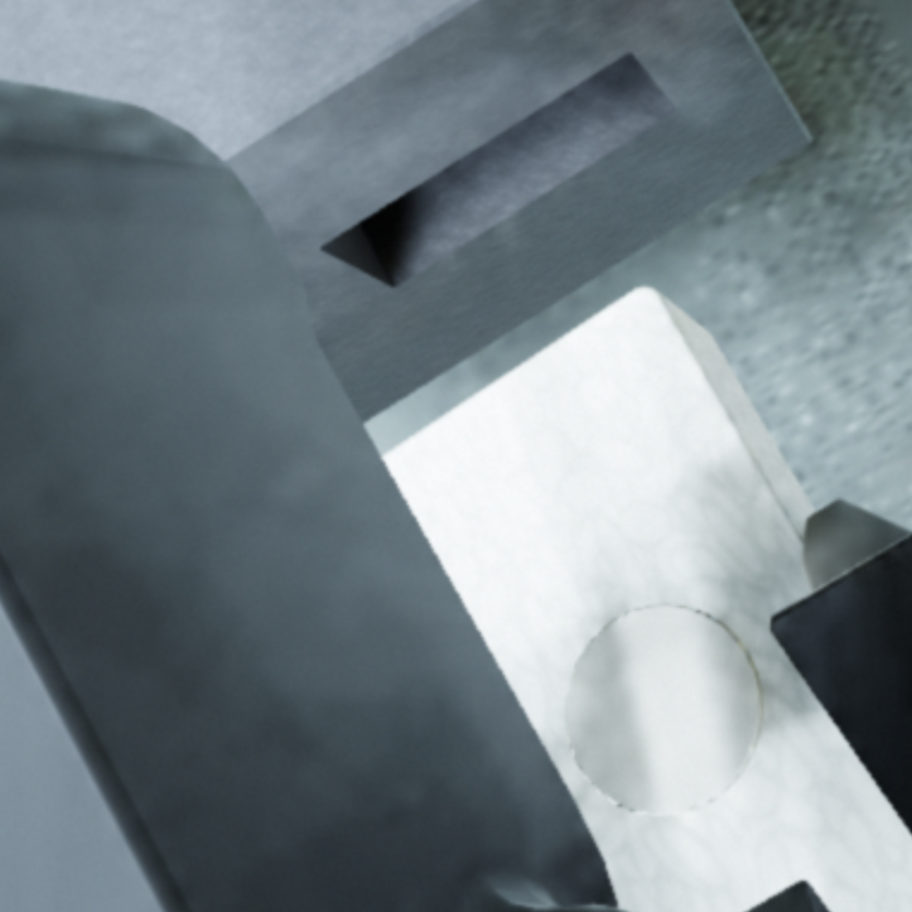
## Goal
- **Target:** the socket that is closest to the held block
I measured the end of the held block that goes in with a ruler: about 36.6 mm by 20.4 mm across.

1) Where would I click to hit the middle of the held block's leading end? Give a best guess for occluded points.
[527, 399]
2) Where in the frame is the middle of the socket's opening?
[506, 175]
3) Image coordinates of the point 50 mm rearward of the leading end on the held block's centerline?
[773, 856]
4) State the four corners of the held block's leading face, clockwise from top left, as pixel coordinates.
[332, 483], [648, 277], [704, 323], [417, 509]
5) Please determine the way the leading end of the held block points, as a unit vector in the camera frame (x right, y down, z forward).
[-0.50, -0.78, 0.37]
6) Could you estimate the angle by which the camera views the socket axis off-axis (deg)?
69 deg
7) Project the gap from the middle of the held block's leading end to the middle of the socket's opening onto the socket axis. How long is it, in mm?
23.7 mm
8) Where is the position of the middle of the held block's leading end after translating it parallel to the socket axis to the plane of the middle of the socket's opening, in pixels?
[422, 207]
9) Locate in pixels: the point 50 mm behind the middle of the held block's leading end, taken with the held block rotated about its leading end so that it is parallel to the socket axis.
[777, 856]
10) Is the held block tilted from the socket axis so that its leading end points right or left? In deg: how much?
0 deg
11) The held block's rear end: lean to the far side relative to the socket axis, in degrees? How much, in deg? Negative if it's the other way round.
-4
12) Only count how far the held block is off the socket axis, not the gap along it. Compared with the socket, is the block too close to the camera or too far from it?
Too close
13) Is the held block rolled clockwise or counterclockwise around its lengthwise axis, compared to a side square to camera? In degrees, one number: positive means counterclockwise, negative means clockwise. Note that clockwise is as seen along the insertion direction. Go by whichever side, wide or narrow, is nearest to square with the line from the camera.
13
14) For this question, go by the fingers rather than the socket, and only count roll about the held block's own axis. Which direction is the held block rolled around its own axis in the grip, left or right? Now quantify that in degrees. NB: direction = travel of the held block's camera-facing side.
right, 2 deg
